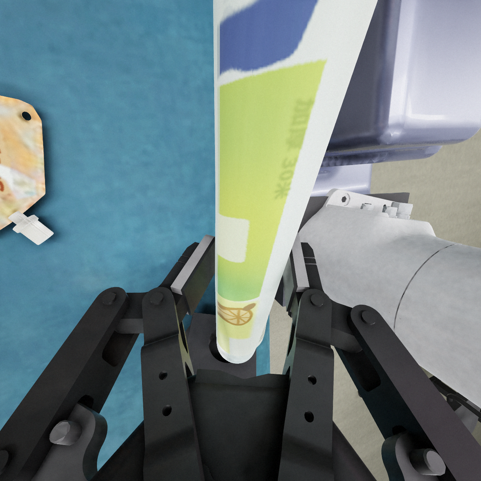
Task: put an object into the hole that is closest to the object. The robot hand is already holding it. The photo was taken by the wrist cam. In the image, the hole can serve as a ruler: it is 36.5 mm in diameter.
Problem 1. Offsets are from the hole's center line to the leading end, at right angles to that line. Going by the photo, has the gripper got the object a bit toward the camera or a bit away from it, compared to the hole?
A bit toward the camera, 8.0 mm.
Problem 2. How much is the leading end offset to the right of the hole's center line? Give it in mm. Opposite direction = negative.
8.3
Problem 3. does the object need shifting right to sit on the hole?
no
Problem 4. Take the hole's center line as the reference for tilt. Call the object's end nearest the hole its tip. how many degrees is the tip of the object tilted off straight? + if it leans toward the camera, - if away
-3.4°
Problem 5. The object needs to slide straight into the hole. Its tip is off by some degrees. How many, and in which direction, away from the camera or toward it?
3.4 degrees, away from the camera.
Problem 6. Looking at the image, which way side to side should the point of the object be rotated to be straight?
Left
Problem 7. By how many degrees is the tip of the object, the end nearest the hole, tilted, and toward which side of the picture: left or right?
4.1° to the right
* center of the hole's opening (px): (227, 343)
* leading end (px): (236, 342)
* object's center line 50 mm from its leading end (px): (240, 316)
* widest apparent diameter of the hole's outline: 37 px
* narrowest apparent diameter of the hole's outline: 36 px
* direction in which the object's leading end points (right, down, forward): [-0.07, 0.70, 0.71]
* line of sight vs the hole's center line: 23.2°
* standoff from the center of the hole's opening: 26.7 mm
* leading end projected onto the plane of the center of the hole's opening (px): (232, 354)
